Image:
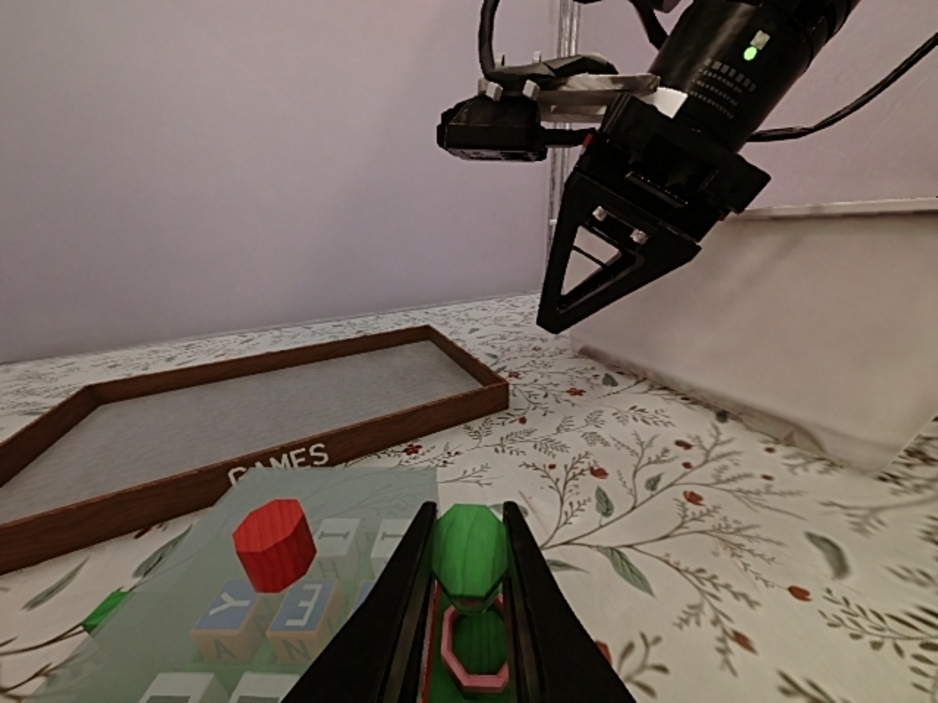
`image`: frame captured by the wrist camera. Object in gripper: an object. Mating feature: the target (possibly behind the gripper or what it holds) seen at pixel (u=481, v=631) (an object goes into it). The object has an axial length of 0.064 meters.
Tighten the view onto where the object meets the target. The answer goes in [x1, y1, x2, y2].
[240, 283, 660, 703]
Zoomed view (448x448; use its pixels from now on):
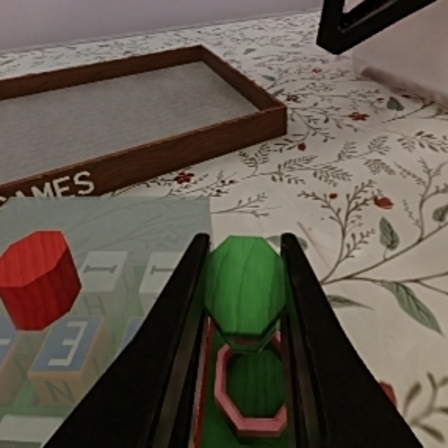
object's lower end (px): [246, 317]
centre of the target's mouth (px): [257, 372]
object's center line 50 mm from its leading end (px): [244, 291]
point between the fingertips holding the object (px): [245, 252]
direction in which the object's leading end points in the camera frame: [0.02, 0.69, 0.73]
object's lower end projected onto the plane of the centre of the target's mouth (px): [248, 339]
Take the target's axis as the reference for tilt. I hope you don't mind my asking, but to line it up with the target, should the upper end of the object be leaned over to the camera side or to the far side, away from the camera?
Far side
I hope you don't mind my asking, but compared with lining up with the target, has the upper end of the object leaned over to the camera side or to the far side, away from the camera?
Camera side
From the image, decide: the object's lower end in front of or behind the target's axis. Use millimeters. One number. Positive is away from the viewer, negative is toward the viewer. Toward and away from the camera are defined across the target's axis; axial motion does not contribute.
11.1
